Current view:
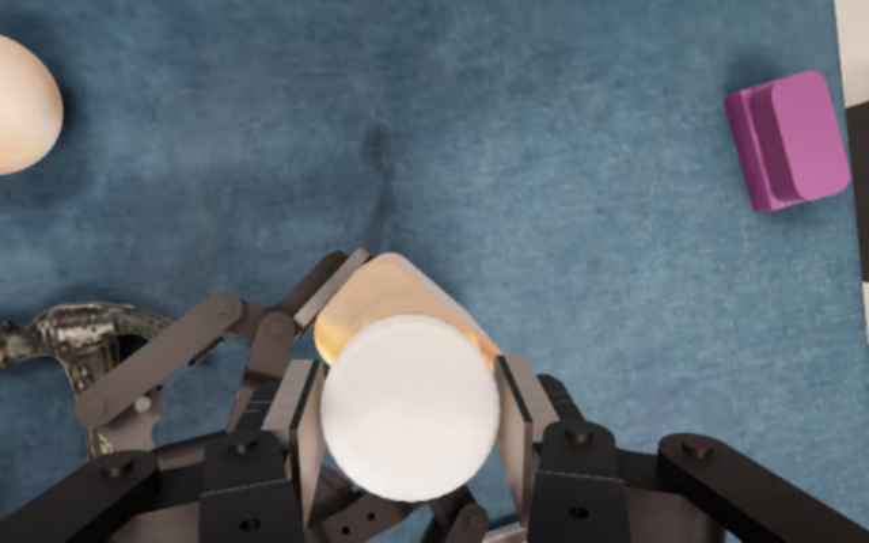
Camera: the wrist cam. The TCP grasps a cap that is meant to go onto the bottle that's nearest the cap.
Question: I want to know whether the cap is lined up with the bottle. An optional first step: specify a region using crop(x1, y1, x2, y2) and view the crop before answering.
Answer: crop(320, 280, 570, 530)
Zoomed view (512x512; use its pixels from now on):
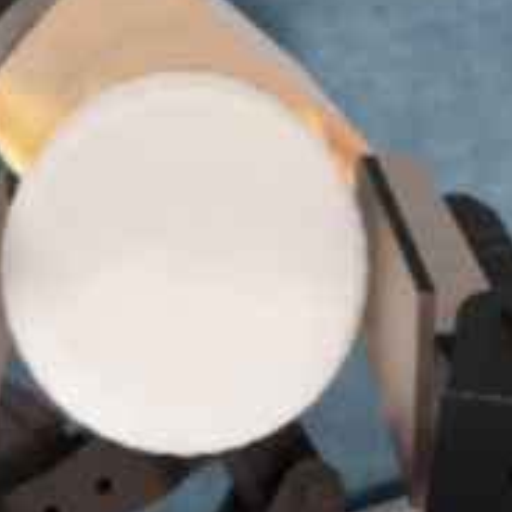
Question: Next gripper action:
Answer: Move the cap 2.0 mm toward the top of the picture. Then guide it straight on.
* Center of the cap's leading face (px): [184, 242]
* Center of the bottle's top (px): [187, 193]
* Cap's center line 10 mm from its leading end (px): [185, 261]
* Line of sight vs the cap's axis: 12°
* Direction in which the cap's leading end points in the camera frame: [-0.04, -0.02, 1.00]
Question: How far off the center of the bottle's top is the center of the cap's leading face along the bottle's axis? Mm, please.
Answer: Hard to tell from nearly end-on: roughly 4 to 23 mm. A look from the side would help.
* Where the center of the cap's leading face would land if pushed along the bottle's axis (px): [182, 208]
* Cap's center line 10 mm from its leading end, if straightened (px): [185, 263]
